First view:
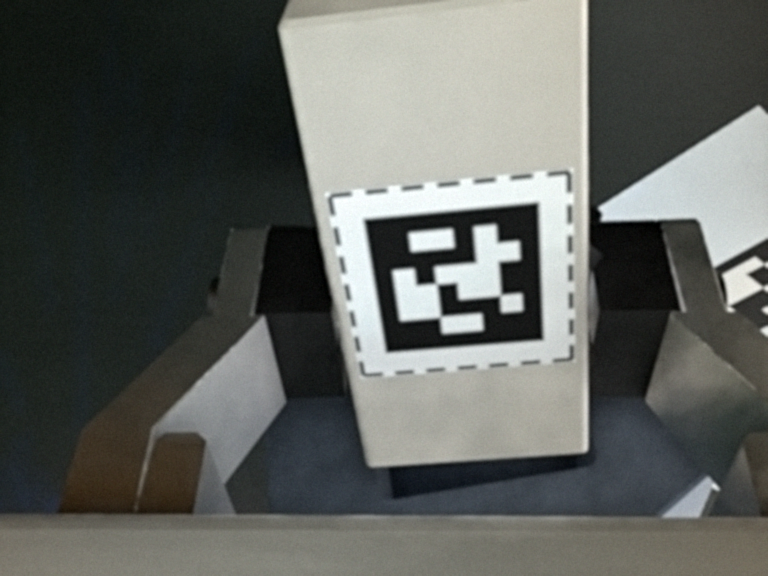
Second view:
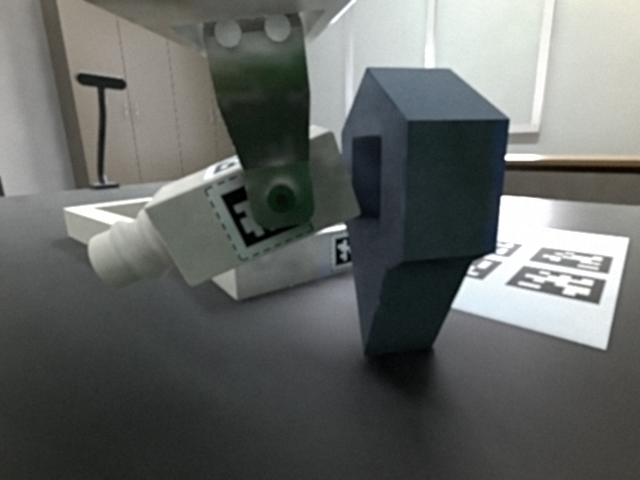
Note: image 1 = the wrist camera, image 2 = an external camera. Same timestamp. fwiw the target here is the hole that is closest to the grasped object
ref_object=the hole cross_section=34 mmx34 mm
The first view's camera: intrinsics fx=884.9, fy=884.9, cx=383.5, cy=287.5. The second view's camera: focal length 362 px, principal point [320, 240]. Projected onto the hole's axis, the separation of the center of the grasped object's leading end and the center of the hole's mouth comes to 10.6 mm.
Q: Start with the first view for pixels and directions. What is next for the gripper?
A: Swing the grasped object's back end 20° toward the viewer, pivoting on its leading end. Twist it 6° anticlockwise, as seen from its back end. Move the grasped object 6 mm away from the viewer. Then push it straight in.
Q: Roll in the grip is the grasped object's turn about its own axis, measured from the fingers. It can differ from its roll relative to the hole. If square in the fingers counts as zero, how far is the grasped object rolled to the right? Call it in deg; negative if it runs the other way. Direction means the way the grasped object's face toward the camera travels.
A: +1
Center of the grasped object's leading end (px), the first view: [471, 389]
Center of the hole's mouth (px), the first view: [470, 386]
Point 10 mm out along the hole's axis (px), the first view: [466, 355]
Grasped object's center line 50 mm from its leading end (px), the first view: [439, 70]
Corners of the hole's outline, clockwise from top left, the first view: [357, 318], [549, 284], [600, 464], [380, 501]
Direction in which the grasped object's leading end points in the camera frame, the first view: [0.13, 0.81, 0.57]
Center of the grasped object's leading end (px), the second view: [336, 166]
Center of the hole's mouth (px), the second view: [364, 182]
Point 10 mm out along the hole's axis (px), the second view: [338, 184]
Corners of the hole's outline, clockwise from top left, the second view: [351, 136], [382, 133], [380, 237], [351, 219]
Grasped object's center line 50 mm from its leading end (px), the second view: [207, 220]
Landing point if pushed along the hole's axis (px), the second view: [365, 165]
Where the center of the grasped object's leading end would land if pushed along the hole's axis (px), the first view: [474, 420]
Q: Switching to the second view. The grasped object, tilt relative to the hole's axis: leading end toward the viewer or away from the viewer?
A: Toward
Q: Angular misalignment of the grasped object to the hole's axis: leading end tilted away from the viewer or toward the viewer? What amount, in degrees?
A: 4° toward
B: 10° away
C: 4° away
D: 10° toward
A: A
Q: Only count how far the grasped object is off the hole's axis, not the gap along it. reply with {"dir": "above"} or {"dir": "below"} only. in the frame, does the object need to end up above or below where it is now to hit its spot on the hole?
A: {"dir": "below"}
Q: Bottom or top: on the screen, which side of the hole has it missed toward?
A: top
